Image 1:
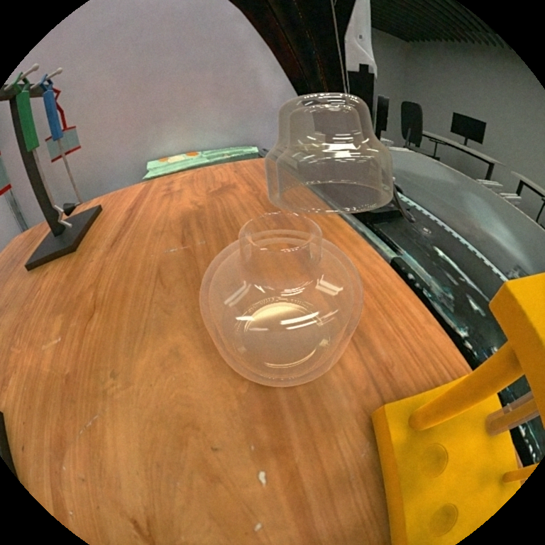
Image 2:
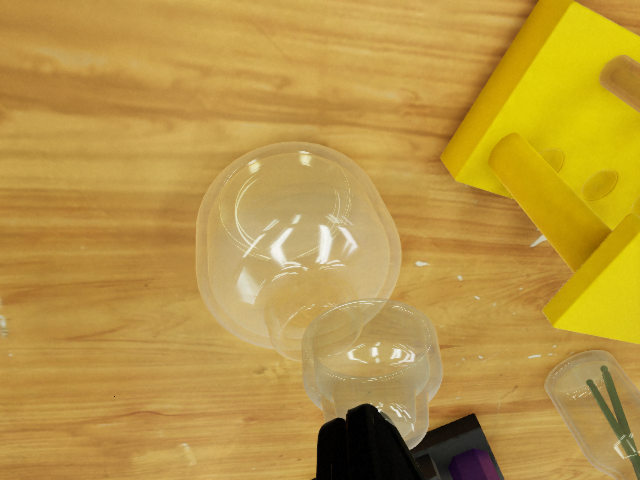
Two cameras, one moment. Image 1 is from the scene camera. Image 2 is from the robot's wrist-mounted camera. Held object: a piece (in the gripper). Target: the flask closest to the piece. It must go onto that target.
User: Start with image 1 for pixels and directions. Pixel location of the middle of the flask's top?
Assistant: [280, 228]
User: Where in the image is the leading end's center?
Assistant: [330, 194]
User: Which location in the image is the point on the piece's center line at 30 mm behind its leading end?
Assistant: [321, 99]
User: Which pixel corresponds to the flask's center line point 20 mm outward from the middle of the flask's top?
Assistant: [278, 175]
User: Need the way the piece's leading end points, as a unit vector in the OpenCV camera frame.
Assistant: [0.14, 0.82, 0.55]
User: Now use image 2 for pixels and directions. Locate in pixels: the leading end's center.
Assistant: [368, 342]
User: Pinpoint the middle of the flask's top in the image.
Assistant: [318, 334]
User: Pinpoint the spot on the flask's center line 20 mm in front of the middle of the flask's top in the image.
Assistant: [331, 386]
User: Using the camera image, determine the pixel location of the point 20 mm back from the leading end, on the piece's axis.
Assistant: [374, 403]
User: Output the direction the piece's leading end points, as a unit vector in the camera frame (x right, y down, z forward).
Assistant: [-0.01, -0.66, 0.75]
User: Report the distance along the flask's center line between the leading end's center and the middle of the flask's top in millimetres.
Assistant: 15.4 mm
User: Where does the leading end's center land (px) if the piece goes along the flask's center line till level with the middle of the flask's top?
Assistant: [355, 303]
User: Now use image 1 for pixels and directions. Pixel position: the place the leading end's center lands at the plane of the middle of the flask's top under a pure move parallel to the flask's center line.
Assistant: [326, 235]
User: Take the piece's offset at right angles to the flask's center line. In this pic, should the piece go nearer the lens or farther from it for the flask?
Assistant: Farther
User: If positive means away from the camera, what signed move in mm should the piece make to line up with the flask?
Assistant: +2.7 mm
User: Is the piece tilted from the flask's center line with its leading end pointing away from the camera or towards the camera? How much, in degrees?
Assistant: towards, 8°
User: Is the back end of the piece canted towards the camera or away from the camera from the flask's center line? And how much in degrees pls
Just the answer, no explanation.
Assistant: away, 8°
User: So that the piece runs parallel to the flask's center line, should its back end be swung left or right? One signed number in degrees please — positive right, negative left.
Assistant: +7
